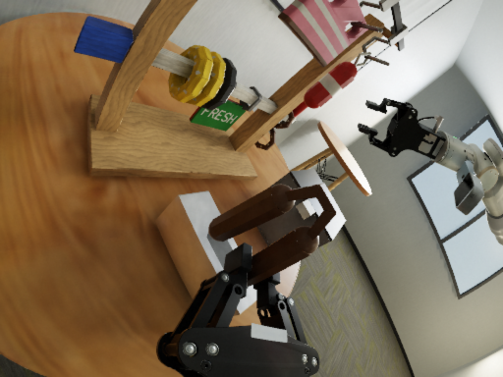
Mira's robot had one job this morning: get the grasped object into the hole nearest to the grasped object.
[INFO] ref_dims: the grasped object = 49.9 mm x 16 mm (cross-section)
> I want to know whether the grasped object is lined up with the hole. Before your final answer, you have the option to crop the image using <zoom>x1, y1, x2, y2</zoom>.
<zoom>130, 110, 380, 360</zoom>
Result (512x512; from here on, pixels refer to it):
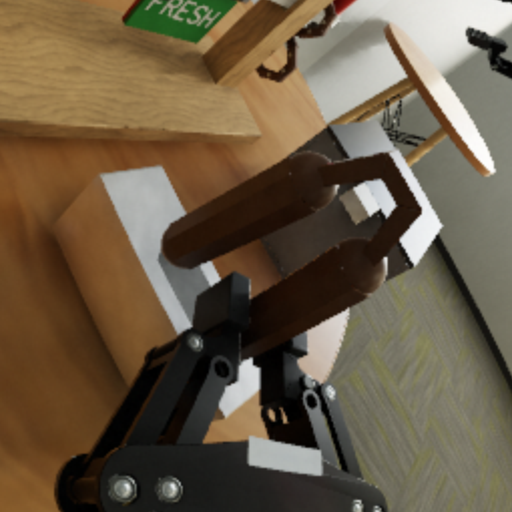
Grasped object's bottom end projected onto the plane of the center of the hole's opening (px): (183, 305)
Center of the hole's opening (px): (201, 305)
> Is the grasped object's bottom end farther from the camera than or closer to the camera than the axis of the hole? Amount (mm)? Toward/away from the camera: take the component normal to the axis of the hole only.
Closer, 7.8 mm
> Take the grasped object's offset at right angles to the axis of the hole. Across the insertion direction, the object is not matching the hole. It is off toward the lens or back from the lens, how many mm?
Toward the lens, 7.8 mm.
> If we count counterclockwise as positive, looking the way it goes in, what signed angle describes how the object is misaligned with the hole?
2°
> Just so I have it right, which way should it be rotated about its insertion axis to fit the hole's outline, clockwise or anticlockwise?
Clockwise
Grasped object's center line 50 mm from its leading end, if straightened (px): (308, 234)
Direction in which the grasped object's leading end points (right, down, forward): [-0.70, 0.51, 0.50]
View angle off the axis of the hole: 44 degrees
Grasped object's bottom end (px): (194, 299)
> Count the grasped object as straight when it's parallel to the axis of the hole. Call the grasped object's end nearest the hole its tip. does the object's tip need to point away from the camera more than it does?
yes
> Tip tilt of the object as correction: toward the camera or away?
As correction, the tip should be tilted 2° away from the camera.
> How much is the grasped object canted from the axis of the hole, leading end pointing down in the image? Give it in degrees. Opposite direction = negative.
-1
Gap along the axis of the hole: 6.8 mm
